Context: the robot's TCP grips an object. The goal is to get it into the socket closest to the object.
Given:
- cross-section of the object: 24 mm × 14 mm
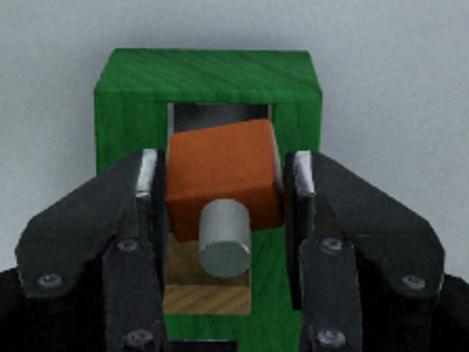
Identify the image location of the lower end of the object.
(224, 145)
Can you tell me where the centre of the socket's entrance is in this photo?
(219, 134)
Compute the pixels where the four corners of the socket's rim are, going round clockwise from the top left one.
(166, 102), (273, 104), (271, 165), (166, 163)
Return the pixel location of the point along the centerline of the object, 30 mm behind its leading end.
(224, 237)
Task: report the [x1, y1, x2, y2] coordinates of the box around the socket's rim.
[166, 102, 273, 165]
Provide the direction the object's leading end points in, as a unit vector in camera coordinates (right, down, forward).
[0.00, -0.50, 0.87]
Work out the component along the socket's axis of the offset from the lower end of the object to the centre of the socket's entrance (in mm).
15.9 mm
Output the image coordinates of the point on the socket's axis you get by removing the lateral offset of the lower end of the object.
(218, 161)
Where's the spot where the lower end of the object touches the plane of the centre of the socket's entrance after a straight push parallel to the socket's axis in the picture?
(224, 119)
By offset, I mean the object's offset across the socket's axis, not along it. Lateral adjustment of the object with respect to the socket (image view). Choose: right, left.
Left
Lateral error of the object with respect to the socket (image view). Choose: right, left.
Right
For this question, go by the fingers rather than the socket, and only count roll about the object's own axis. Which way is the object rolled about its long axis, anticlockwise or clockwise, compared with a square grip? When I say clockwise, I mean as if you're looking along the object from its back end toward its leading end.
Anticlockwise
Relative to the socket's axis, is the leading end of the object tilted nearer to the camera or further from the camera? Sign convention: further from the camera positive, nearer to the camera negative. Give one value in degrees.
-12.8
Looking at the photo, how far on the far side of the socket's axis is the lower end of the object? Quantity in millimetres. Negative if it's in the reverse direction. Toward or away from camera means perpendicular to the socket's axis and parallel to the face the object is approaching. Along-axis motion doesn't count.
-4.0
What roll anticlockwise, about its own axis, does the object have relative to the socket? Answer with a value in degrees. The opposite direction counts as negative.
+12.4
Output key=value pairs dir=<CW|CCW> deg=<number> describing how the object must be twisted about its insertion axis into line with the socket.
dir=CW deg=12.4
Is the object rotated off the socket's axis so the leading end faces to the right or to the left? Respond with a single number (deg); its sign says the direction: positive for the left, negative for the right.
+1.3
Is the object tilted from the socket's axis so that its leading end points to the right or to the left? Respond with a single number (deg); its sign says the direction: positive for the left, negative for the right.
+1.3
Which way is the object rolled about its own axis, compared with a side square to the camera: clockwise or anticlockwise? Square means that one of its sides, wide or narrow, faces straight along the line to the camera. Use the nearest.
Anticlockwise
